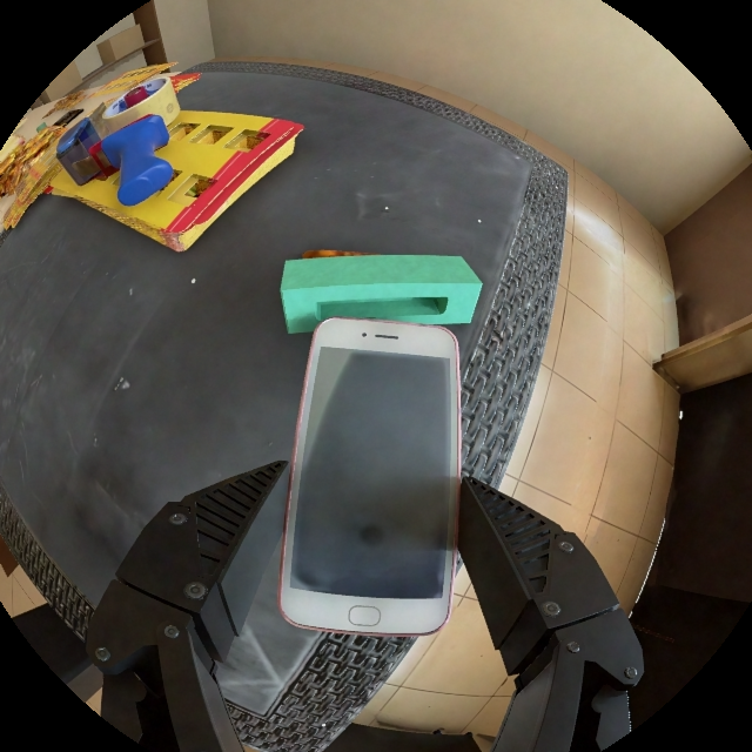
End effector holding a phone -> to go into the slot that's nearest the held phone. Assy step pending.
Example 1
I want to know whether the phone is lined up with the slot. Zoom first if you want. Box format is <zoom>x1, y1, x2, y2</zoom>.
<zoom>240, 200, 700, 660</zoom>
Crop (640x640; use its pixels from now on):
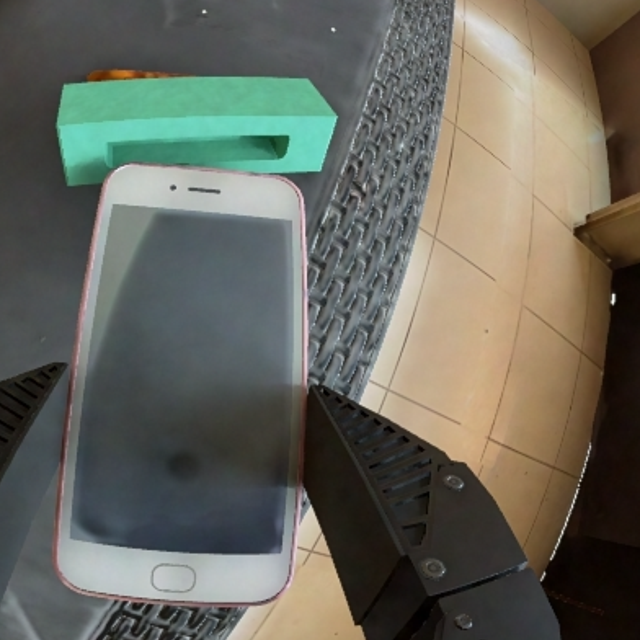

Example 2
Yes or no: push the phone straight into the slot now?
No. Tilt the phone's rear end 16.6° to the right and 13.4° toward the viewer, pivoting on its leading end. Move the phone 0.5 mm to the right and 2.3 mm toward the viewer. Then guide it straight in.

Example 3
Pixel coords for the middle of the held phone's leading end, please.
(205, 173)

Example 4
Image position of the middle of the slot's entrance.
(199, 150)

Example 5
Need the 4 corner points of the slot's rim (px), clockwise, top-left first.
(103, 142), (291, 134), (284, 159), (105, 168)

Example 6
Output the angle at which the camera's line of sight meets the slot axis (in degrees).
37.9°

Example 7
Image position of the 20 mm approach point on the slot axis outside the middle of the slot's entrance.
(210, 185)

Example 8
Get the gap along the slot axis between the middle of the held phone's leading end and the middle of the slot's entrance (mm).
11.2 mm

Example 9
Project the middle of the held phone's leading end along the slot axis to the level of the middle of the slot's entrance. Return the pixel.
(199, 155)

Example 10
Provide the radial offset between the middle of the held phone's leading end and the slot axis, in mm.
2.3 mm
